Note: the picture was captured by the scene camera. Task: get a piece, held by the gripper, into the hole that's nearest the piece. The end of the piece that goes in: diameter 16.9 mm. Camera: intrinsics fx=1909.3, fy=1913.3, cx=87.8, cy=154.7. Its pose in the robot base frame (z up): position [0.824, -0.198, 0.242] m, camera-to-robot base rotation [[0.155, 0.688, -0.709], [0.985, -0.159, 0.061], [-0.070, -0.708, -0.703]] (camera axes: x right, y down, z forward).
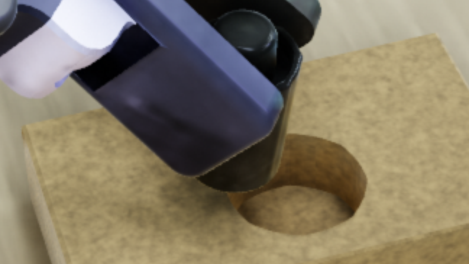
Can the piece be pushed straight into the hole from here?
No. Tilt the piece's back end 4.9° left and 2.4° away from the camera, pivoting on its lower end. Move the piece 10 mm right. Then guide it straight in.

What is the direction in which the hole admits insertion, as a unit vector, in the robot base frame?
[0.00, 0.00, -1.00]

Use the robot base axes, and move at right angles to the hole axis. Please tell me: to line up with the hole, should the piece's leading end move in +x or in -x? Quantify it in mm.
3 mm +x

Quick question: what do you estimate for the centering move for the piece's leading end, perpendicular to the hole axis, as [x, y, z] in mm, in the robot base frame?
[3.1, 9.9, 0.0]

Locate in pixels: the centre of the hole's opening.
(295, 183)

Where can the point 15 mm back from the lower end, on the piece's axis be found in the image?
(238, 92)

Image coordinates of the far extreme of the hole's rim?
(294, 133)

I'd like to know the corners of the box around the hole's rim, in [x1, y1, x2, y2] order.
[224, 133, 367, 235]

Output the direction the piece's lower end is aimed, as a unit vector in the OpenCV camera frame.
[-0.01, 0.68, 0.74]

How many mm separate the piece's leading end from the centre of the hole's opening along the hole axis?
5 mm

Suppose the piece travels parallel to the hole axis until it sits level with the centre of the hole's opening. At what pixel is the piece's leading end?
(232, 179)

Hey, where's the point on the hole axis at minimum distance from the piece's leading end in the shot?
(296, 161)
